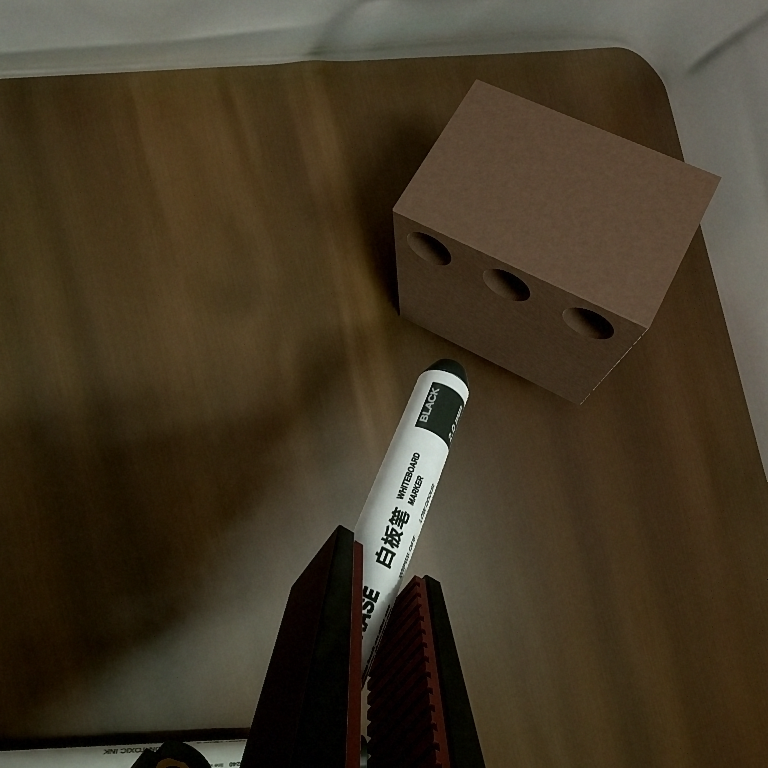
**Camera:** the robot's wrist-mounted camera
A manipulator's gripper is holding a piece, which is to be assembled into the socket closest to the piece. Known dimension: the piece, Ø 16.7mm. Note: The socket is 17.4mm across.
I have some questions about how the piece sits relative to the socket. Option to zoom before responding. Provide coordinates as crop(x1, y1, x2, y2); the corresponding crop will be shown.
crop(270, 240, 640, 610)
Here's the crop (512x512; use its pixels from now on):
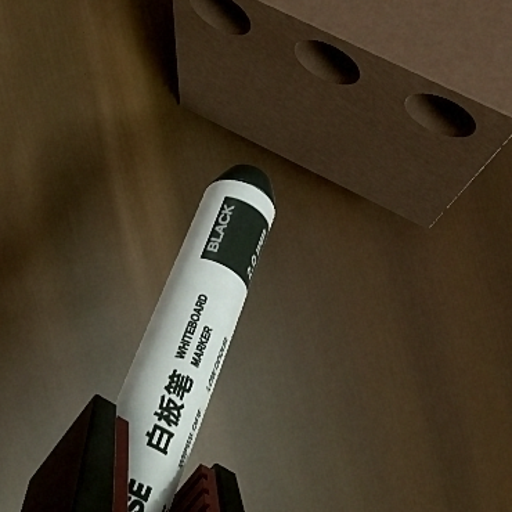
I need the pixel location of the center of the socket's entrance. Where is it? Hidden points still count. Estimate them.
[326, 62]
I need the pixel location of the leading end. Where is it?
[249, 178]
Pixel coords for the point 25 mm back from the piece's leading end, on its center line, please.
[216, 263]
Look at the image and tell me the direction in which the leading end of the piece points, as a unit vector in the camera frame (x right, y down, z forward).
[0.35, -0.75, 0.56]
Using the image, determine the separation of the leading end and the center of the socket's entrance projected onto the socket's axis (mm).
35
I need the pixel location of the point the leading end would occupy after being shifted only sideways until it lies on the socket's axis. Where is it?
[258, 183]
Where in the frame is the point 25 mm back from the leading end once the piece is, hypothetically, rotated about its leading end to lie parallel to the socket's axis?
[197, 269]
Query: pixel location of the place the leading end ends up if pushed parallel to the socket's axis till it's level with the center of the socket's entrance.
[318, 57]
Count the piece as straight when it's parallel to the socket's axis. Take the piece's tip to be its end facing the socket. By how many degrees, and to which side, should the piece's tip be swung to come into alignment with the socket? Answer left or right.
7 degrees, right
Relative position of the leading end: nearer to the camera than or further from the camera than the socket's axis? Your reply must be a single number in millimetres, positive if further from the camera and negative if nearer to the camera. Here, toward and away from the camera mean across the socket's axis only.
0
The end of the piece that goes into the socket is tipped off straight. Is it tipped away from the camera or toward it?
away
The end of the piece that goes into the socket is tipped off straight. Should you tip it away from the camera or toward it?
toward
